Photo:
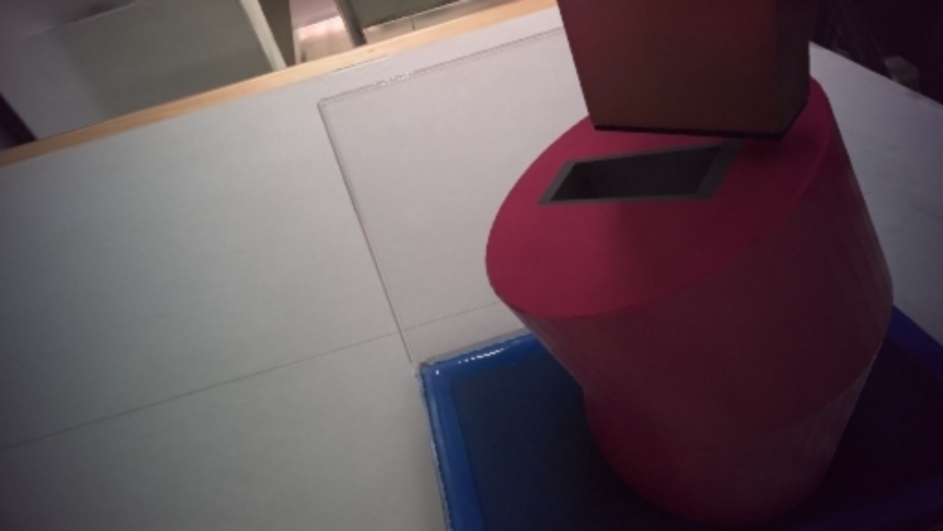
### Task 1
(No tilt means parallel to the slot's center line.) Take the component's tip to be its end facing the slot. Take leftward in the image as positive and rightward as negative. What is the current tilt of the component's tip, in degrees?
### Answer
15°
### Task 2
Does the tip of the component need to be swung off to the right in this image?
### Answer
Yes.
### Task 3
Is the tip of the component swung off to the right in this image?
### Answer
No.
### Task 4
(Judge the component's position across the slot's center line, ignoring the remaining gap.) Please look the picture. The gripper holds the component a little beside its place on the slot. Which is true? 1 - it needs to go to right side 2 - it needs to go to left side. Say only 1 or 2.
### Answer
2
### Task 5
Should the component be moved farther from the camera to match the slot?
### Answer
Yes
